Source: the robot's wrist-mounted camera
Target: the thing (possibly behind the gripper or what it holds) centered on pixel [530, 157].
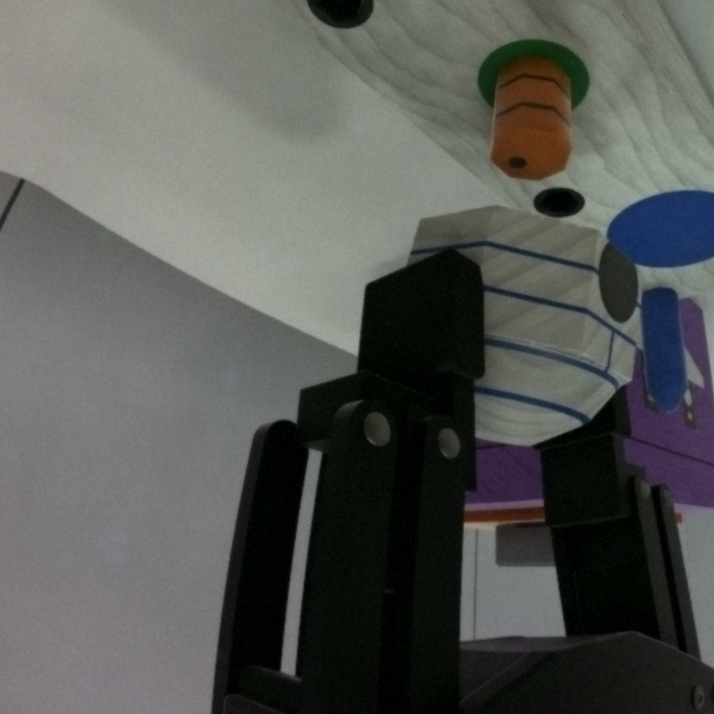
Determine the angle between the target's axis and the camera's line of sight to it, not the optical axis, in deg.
50°
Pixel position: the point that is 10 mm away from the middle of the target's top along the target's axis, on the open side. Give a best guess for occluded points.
(529, 200)
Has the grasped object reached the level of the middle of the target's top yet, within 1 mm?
no
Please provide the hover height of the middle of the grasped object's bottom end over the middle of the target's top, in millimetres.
21.1 mm
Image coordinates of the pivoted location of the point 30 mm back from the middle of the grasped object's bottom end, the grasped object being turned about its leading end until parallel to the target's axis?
(524, 431)
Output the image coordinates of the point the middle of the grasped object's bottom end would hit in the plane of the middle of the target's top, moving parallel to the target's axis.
(528, 169)
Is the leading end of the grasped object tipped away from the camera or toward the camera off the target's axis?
toward
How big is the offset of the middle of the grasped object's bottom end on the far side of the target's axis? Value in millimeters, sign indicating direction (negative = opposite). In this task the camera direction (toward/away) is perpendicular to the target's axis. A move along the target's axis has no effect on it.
3.5
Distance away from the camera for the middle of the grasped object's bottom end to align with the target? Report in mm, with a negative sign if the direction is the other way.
-3.5
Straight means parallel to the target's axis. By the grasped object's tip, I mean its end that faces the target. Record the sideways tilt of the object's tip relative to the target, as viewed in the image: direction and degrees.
Right, 9°
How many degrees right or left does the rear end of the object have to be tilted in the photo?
9° right.
